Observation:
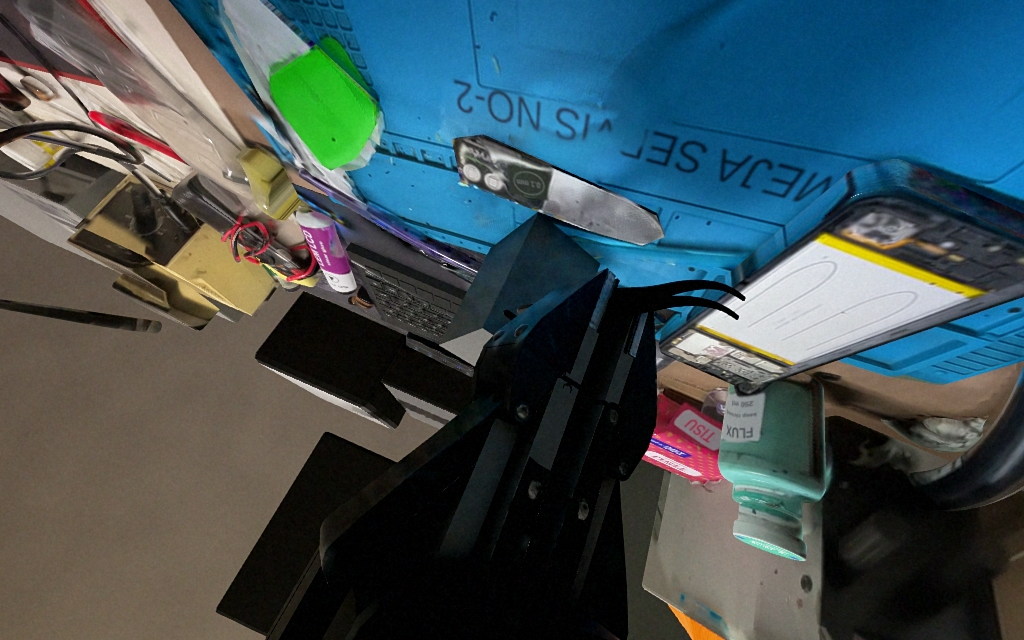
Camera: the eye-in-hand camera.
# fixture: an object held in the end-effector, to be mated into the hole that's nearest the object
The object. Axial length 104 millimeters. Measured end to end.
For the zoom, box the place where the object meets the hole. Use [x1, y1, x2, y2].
[450, 280, 550, 380]
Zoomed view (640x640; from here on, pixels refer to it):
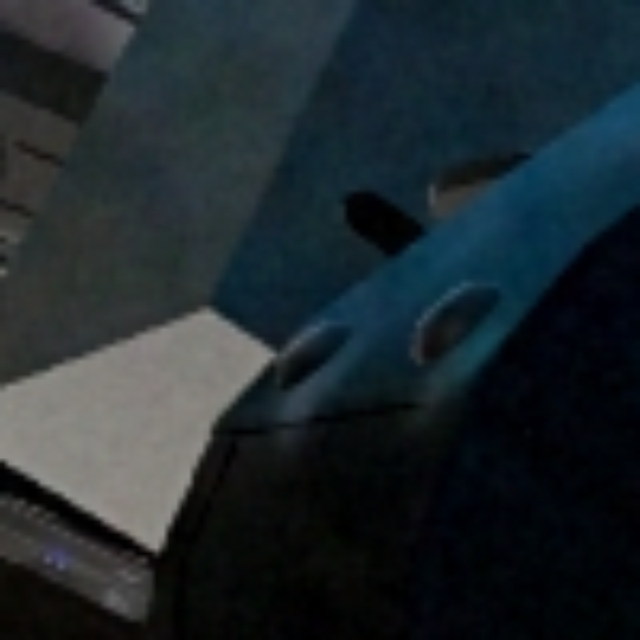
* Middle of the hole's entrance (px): (402, 238)
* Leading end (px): (455, 214)
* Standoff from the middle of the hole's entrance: 11 mm
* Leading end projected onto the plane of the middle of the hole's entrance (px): (385, 241)
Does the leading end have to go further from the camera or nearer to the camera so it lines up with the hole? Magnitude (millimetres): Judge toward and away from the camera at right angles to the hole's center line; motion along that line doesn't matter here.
Further, 2 mm
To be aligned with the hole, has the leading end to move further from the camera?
Yes
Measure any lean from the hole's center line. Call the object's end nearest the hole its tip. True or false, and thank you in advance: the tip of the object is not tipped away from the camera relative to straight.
False
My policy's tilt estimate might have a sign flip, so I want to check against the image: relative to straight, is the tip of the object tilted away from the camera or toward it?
The tip is tilted away from the camera.
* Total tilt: 11°
